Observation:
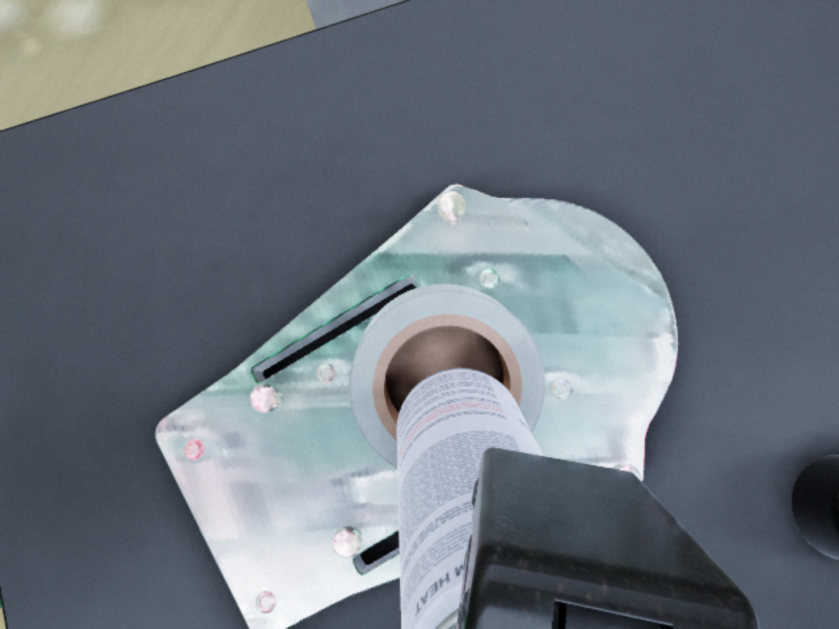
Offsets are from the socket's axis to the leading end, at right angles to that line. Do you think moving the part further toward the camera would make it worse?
No

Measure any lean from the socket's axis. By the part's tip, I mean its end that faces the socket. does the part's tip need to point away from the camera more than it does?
yes

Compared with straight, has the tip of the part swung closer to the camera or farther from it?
closer
